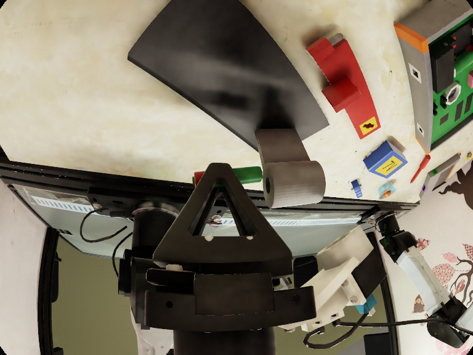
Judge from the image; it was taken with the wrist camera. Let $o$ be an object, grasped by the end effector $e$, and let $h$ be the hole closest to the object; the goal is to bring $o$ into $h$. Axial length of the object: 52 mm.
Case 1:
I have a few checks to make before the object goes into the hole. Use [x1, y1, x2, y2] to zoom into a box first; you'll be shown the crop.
[210, 110, 310, 210]
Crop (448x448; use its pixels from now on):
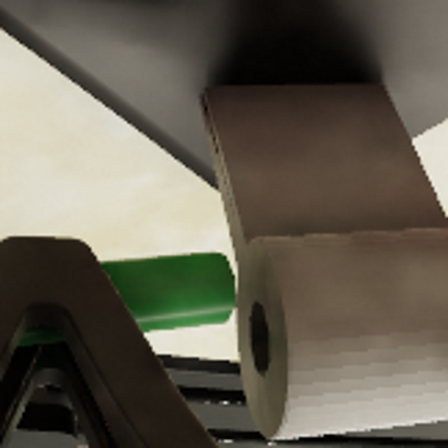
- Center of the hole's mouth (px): (259, 339)
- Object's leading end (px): (224, 286)
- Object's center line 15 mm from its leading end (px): (141, 294)
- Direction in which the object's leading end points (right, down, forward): [0.97, -0.10, 0.24]
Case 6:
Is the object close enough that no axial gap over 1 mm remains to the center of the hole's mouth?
No
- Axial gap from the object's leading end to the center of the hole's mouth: 5.6 mm
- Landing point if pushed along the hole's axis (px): (255, 284)
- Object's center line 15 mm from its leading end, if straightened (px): (138, 292)
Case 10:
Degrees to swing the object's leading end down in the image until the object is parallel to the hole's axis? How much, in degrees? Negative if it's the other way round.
+2
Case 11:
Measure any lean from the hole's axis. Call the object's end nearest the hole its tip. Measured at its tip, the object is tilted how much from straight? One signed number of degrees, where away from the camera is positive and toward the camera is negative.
+8°
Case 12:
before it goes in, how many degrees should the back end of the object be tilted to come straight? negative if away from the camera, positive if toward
-8°
